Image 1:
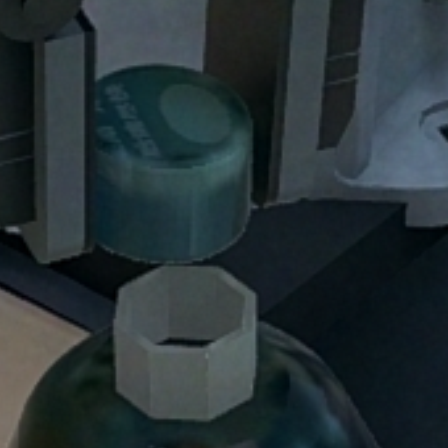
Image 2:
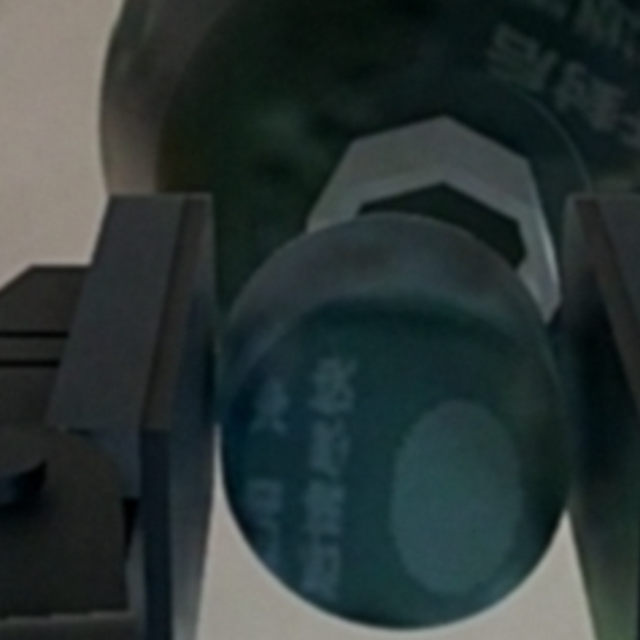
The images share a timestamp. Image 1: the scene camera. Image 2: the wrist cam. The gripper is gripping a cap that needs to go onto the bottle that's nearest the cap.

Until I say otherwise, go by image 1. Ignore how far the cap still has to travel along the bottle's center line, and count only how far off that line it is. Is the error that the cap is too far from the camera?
No
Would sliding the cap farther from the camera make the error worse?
No
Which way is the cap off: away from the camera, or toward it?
toward
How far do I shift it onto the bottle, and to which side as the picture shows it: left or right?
2.9 mm to the right
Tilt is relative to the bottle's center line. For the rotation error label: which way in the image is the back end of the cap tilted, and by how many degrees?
Right, 3°
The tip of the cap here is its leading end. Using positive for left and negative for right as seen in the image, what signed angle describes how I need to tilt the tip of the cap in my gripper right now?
-3°
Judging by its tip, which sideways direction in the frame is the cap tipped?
Left
